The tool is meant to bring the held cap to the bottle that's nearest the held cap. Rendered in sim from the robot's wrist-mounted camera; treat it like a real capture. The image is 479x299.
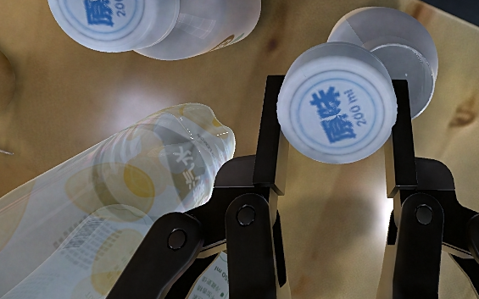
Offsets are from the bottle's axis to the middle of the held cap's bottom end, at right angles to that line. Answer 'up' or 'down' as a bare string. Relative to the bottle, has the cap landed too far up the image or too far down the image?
down

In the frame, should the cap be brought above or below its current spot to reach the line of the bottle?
Above

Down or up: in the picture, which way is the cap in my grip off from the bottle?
down

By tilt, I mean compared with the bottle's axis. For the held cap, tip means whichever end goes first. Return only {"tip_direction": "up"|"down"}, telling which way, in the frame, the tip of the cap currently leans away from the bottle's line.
{"tip_direction": "up"}

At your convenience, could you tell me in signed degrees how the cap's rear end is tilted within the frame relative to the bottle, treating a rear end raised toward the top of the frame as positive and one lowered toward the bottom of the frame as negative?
-9°

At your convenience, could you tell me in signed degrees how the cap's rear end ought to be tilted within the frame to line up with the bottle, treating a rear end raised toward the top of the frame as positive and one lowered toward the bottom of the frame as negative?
+9°

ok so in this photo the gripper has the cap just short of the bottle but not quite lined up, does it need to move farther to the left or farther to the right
farther to the right

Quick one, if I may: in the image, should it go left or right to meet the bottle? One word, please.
right

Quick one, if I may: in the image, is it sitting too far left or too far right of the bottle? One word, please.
left
